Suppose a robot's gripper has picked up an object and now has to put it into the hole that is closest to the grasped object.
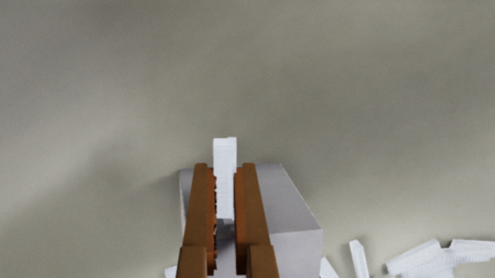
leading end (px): (225, 216)
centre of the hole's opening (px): (237, 221)
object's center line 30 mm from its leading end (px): (224, 143)
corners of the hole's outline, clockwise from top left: (222, 217), (249, 215), (252, 225), (225, 227)
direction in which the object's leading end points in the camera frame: [-0.02, 0.88, 0.47]
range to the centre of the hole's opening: 16.8 cm
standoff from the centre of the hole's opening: 2.0 mm
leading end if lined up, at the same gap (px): (237, 216)
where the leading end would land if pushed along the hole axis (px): (225, 221)
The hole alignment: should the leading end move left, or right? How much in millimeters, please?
right, 4.5 mm
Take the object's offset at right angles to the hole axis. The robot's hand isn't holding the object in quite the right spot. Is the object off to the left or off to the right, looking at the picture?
It's off to the left.
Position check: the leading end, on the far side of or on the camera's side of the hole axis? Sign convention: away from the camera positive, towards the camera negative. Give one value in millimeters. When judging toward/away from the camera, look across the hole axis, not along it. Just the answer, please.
0.3
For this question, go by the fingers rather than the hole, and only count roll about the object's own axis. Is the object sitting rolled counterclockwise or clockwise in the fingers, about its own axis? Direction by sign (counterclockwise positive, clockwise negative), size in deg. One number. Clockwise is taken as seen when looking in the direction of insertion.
-1
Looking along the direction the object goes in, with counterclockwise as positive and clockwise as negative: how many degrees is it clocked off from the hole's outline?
-9°
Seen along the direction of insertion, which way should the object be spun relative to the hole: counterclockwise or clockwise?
It should be spun counterclockwise.
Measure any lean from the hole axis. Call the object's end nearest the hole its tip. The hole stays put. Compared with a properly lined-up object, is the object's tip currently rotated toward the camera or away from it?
The tip is rotated 7° away from the camera.
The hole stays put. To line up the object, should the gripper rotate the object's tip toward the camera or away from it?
Rotate the tip 7° toward the camera.
